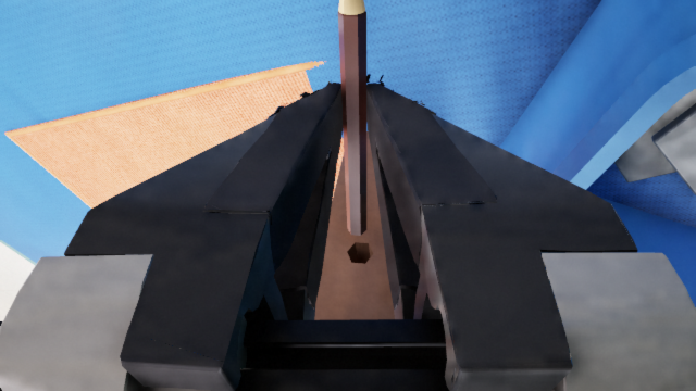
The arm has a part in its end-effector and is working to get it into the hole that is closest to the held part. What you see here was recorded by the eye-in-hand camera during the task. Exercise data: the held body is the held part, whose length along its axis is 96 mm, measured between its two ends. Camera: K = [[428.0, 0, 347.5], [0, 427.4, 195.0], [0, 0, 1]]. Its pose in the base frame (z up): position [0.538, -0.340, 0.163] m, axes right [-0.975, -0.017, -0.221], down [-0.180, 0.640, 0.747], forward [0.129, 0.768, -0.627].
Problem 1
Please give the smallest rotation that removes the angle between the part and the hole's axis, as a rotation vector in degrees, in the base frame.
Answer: [-7, -1, 3]

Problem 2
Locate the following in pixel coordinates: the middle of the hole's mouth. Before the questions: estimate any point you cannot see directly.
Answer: (360, 252)

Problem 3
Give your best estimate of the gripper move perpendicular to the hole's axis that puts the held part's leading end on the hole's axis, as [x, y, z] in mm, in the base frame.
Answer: [0.1, 0.0, 0.2]

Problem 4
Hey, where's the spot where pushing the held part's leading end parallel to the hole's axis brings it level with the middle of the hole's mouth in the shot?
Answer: (360, 252)

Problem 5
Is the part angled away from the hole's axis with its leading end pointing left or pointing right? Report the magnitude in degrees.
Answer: 5° left

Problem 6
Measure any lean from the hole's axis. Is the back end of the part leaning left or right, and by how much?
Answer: Right, 5°

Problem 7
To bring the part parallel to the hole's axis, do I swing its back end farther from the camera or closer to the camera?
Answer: Closer

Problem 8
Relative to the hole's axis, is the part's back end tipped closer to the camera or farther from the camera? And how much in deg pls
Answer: 6° farther

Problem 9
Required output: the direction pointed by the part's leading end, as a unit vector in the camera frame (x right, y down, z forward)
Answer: [0.02, 0.74, 0.67]

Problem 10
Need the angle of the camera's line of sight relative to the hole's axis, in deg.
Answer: 34

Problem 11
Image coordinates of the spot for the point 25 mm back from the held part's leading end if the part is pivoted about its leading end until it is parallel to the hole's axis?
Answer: (349, 182)

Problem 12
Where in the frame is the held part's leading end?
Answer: (356, 229)

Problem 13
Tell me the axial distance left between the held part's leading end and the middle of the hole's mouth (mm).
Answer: 15

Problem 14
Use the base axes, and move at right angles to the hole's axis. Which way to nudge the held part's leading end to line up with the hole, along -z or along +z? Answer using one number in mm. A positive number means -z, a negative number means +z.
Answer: 0

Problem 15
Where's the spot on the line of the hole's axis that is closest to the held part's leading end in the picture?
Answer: (356, 230)
